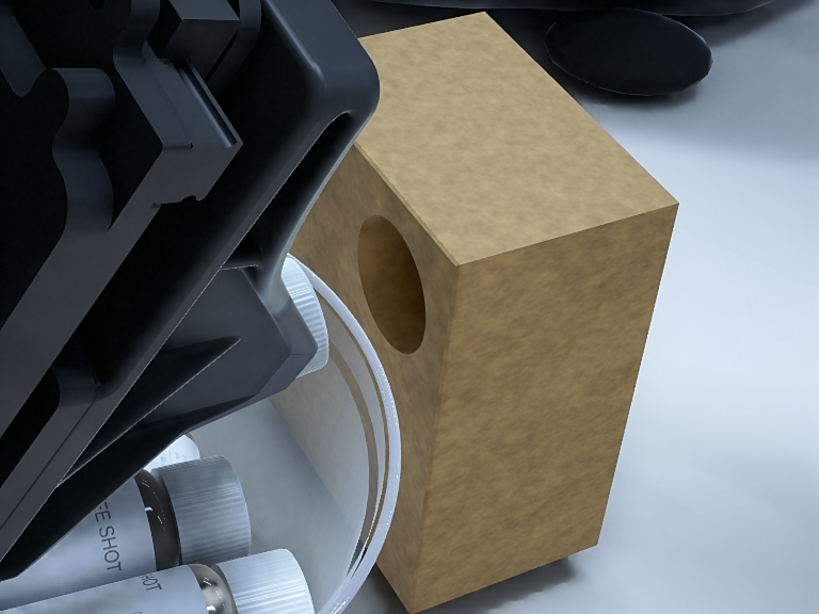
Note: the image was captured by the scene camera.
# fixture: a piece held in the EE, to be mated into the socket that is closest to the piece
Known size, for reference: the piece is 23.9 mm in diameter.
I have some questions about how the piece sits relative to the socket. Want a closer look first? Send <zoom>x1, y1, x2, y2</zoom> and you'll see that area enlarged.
<zoom>200, 160, 490, 450</zoom>
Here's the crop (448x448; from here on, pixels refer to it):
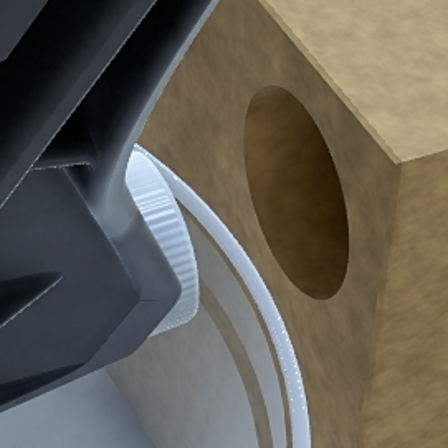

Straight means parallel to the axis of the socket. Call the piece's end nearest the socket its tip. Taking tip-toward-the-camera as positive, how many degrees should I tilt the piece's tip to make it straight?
-4.2 degrees

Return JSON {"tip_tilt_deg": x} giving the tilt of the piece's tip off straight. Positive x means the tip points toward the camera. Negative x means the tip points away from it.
{"tip_tilt_deg": 4.2}

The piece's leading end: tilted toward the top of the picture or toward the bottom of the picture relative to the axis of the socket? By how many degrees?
Up, 3.0 degrees

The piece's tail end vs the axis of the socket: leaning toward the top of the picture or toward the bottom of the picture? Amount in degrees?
Down, 3.0 degrees

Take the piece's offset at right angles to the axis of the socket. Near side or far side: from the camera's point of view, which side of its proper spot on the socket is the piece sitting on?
Far side
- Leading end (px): (163, 234)
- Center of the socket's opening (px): (294, 193)
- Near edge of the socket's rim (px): (339, 180)
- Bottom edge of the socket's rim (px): (325, 300)
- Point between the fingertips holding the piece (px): (100, 226)
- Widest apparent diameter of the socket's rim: 223 px
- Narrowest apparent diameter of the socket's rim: 90 px
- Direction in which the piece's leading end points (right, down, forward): [0.89, -0.31, 0.34]
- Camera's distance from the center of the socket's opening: 30.5 cm
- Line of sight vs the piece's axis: 73.4 degrees
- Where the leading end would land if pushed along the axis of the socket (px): (290, 198)
